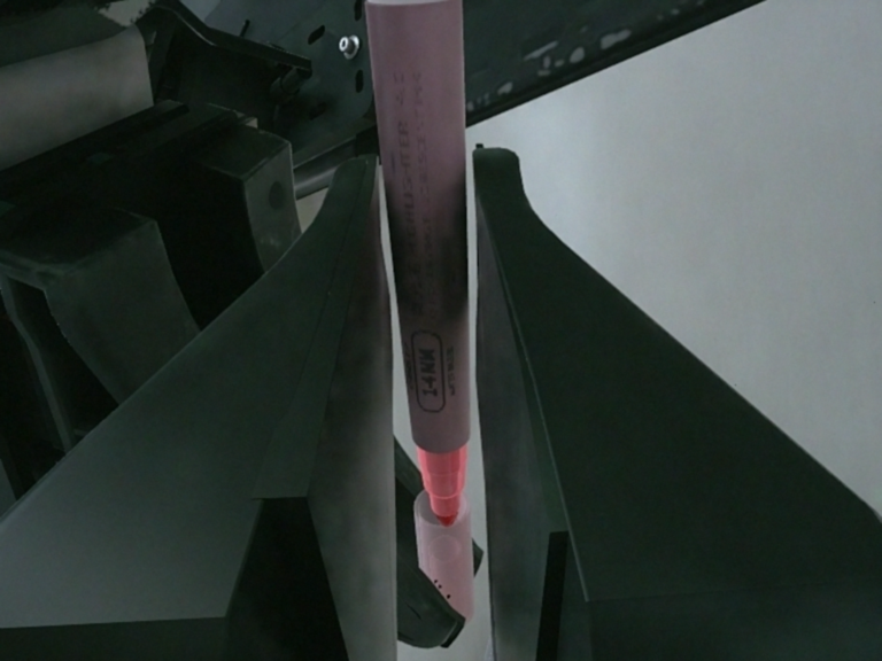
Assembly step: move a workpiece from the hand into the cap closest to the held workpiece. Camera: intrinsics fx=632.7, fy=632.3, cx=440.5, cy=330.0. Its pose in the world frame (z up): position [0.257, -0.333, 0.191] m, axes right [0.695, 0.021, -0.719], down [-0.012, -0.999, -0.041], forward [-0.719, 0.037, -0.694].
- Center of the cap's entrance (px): (442, 505)
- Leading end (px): (446, 525)
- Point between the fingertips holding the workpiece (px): (432, 247)
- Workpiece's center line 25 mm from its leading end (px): (440, 439)
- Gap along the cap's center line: 2.9 mm
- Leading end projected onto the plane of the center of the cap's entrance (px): (447, 534)
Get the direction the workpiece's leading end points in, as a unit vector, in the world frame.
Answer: [-0.38, -0.81, -0.46]
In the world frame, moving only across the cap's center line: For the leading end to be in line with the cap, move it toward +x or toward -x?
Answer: -x
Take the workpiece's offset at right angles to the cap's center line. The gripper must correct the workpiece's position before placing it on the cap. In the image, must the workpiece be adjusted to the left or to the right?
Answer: To the left
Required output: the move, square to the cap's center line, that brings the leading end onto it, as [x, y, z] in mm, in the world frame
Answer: [-5.3, 4.6, -3.5]
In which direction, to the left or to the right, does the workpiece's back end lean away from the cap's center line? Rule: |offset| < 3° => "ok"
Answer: ok
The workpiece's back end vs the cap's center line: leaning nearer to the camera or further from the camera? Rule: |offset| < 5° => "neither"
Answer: neither
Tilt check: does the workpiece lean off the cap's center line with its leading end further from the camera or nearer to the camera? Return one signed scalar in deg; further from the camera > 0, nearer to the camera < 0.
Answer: -1
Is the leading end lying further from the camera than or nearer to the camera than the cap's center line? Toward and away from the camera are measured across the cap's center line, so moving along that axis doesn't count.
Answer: Nearer
